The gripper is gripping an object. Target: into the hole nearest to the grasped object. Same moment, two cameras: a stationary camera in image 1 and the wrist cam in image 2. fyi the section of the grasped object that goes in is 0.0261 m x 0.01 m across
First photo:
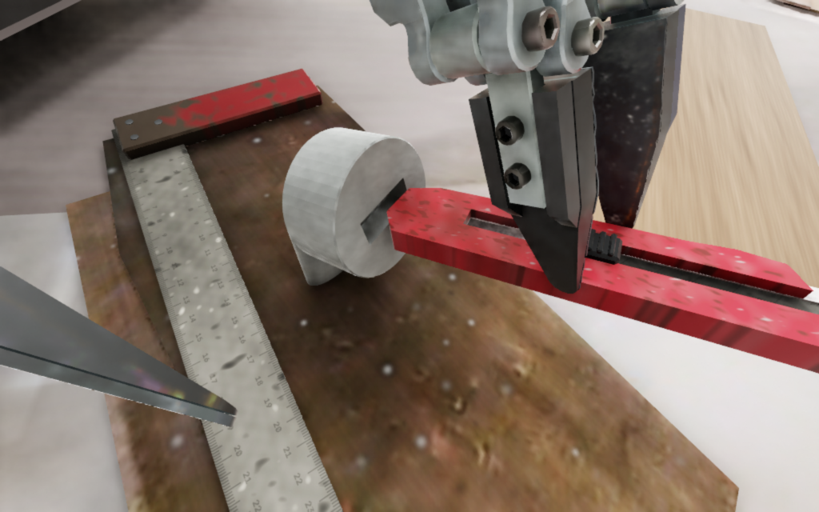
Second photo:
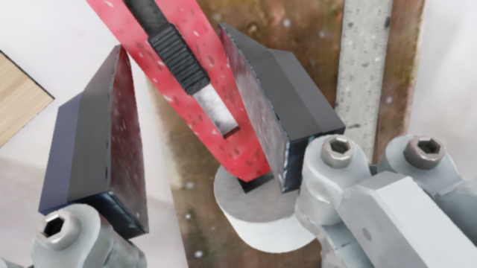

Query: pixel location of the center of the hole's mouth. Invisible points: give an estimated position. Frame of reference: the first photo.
(386, 210)
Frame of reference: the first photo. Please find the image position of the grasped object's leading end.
(394, 213)
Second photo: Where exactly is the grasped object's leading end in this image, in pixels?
(264, 167)
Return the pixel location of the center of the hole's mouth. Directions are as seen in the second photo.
(265, 172)
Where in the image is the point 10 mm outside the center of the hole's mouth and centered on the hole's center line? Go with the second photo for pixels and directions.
(260, 158)
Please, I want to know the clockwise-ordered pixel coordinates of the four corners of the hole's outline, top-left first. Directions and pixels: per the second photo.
(236, 177), (285, 152), (296, 166), (245, 193)
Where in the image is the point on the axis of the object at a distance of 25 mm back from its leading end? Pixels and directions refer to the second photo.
(238, 130)
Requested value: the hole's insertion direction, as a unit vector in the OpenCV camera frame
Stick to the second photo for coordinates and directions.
[0.33, 0.71, 0.62]
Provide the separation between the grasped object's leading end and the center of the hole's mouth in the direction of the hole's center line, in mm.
3.9
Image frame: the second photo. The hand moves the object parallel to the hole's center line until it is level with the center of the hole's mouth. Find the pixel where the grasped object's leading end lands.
(266, 172)
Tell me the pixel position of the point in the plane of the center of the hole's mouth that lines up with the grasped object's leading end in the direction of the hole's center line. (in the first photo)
(386, 210)
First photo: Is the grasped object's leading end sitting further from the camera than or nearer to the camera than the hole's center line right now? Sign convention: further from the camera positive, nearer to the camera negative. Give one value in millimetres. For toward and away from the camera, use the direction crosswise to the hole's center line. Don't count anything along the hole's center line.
-0.1
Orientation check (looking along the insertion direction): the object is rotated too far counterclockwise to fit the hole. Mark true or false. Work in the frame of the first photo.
False
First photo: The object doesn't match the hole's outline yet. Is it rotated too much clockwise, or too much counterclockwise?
It's rotated too much clockwise.
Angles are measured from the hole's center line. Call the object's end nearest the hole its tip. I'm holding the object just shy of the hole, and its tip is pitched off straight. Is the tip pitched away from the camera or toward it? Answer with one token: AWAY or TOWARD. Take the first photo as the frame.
TOWARD
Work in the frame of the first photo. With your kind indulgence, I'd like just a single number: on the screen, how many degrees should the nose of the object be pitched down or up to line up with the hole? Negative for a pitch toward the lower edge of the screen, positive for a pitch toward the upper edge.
+2°
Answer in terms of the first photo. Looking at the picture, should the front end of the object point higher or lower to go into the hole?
higher
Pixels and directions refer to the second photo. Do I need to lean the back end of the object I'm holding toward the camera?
Yes.
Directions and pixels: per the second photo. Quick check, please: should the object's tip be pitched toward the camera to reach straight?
No
